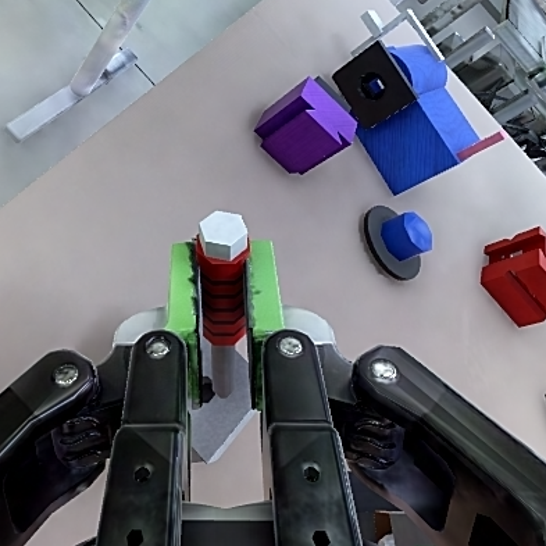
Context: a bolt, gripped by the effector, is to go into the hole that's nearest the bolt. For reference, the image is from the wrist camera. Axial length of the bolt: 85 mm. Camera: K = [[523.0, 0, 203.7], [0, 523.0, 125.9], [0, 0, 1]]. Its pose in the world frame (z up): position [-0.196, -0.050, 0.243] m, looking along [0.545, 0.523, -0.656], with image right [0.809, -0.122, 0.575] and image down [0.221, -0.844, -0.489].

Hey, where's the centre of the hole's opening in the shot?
[203, 389]
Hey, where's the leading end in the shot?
[223, 392]
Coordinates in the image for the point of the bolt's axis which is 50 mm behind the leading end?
[223, 307]
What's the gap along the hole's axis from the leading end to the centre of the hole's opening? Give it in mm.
Unclear when looking along the axis: roughly 0 to 19 mm. A look from the side would settle it.
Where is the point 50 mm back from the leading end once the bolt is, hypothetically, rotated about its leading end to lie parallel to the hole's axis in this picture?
[211, 378]
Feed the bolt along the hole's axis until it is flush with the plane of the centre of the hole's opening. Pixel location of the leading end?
[224, 393]
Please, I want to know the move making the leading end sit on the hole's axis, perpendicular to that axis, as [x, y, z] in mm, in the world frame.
[-6.0, 2.6, -5.2]
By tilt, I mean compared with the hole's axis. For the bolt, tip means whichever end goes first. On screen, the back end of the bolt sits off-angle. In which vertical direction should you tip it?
Down
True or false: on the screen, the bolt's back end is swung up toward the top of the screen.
True
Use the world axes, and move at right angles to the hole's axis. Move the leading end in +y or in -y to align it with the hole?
+y
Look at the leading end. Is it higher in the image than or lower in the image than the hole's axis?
lower
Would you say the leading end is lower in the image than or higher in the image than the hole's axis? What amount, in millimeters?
lower, 2 mm
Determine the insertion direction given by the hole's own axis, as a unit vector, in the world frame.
[0.66, 0.00, -0.75]
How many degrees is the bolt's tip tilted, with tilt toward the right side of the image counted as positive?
-4°
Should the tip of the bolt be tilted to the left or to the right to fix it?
The tip should be tilted to the right.
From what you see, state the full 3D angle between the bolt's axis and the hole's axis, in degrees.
24°
